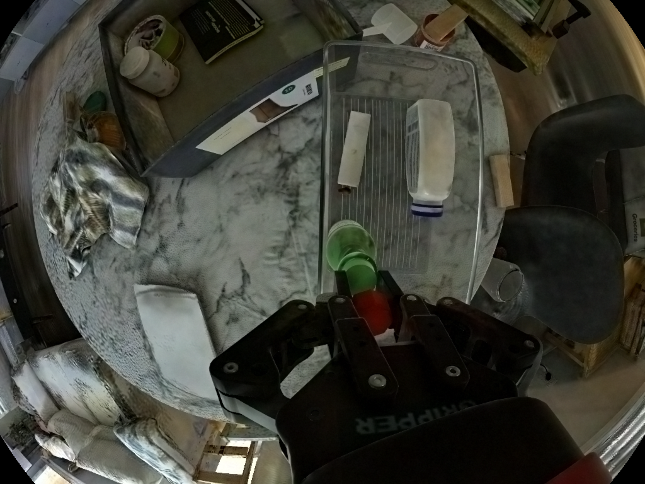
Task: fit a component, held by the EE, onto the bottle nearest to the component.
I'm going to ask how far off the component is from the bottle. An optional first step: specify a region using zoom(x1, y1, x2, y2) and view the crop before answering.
zoom(340, 240, 450, 350)
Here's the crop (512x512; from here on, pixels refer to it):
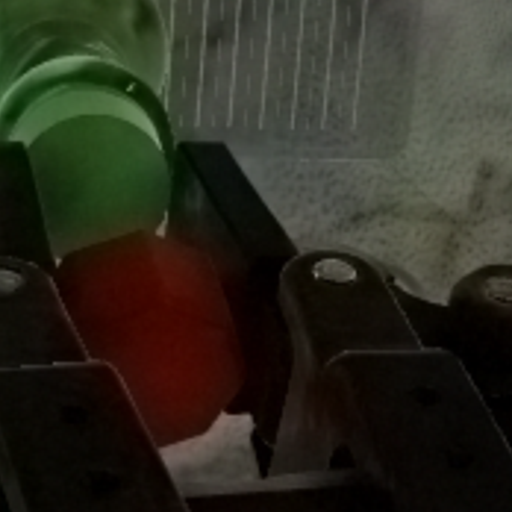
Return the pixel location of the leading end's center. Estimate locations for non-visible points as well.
(129,313)
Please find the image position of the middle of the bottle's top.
(92,191)
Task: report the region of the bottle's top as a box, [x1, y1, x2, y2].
[13, 113, 171, 266]
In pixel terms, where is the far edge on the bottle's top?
(113,262)
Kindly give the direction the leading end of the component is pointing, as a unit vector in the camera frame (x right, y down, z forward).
[-0.02, -0.39, 0.92]
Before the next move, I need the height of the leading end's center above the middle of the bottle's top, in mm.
21.0
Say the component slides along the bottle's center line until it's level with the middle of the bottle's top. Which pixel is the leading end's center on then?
(110,251)
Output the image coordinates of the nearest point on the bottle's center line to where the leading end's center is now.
(109,247)
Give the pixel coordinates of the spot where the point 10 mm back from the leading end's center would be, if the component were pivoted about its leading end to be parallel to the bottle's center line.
(139,349)
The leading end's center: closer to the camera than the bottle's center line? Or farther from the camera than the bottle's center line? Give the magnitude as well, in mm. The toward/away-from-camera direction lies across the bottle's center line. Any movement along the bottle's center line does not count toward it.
9.2 mm farther
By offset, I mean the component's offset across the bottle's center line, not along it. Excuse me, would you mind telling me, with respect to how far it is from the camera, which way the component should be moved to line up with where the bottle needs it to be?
Nearer the camera
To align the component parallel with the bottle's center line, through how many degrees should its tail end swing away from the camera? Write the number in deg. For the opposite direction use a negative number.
-13.6
